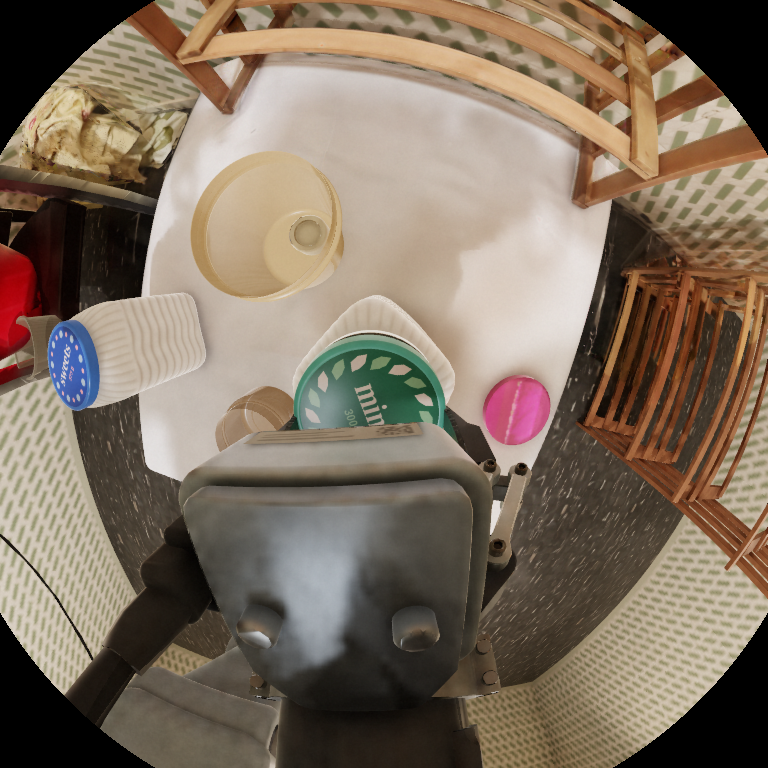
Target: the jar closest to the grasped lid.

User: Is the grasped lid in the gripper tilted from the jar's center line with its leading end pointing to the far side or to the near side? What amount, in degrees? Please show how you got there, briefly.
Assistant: Leading end at (369, 407)
10 mm back along its center line: (369, 415)
If it were straight, that would be at (369, 413)
The difference has a component of 1.4 px to the far side
At about 1.64 px/mm, that's 1.4 / 1.64 = 0.9 mm
Its rear end leans asin(0.9 / 10) = 5° that way, so its leading end points to the near side
Answer: Near side, 5°

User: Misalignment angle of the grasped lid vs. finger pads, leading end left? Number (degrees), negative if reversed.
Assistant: -1

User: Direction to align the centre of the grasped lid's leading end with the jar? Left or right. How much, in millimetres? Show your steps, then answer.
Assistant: Leading end at (369, 407), jar at (370, 402)
Gap along the axis ≈ 5.7 mm
Pushed straight on, it lands at (370, 404)
Its miss has a component of 0.4 px left
Scale that way ≈ 1.63 px/mm
Offset = 0.4 / 1.63 = 0.2 mm
Answer: Right, 0.2 mm

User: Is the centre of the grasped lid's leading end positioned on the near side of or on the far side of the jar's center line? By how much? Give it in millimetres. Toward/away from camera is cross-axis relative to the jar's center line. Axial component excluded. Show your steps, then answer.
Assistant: Leading end at (369, 407), jar at (370, 402)
Gap along the axis ≈ 5.7 mm
Pushed straight on, it lands at (370, 404)
Its miss has a component of 1.9 px to the far side
Scale that way ≈ 1.53 px/mm
Offset = 1.9 / 1.53 = 1.2 mm
Answer: Far side, 1.2 mm
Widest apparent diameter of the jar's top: 138 px
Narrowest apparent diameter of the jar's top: 130 px
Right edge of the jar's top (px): (439, 410)
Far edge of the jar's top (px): (363, 462)
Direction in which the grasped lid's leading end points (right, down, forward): [-0.01, -0.36, 0.93]
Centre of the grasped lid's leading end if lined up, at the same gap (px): (370, 405)
